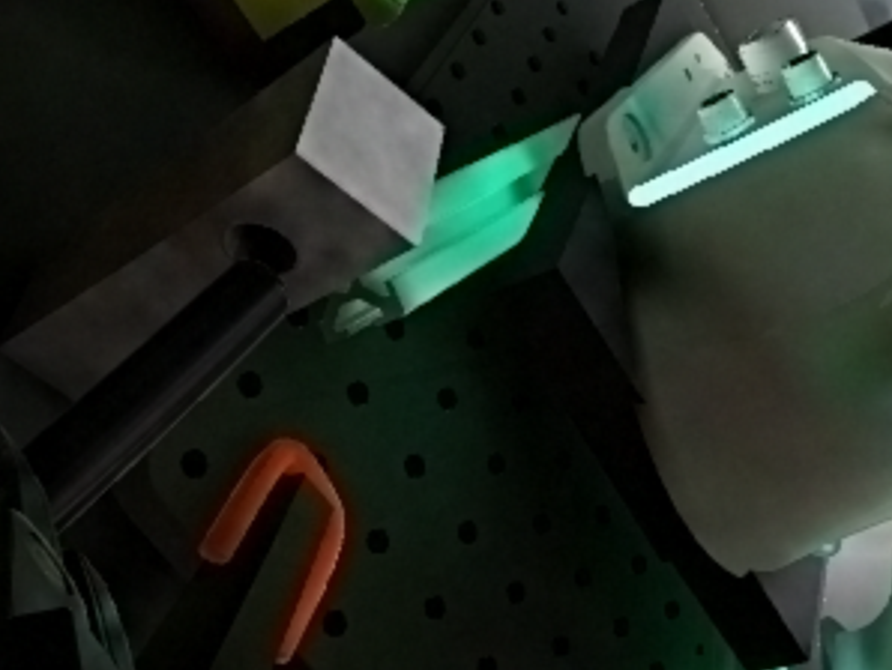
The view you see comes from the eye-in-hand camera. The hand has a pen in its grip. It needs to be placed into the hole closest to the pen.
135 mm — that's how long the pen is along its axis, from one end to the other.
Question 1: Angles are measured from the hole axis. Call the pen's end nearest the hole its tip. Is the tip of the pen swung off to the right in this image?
Yes.
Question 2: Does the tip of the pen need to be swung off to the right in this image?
No.
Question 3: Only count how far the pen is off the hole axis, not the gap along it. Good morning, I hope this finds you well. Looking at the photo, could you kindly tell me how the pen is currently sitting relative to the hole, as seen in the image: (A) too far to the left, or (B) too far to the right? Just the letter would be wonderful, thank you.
B
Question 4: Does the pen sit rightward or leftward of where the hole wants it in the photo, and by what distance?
Rightward, 2.3 mm
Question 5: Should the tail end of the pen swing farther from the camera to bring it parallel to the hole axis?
yes
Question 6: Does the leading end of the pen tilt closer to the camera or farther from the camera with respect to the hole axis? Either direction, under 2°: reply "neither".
farther
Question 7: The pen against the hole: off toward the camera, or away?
away
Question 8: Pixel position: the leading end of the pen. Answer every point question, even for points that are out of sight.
[264, 284]
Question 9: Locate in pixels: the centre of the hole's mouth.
[259, 249]
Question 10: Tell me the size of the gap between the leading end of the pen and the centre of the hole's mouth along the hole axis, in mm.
5.1 mm
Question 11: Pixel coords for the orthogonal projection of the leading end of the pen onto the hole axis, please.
[251, 274]
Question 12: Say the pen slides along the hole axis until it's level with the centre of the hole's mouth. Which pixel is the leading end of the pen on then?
[272, 258]
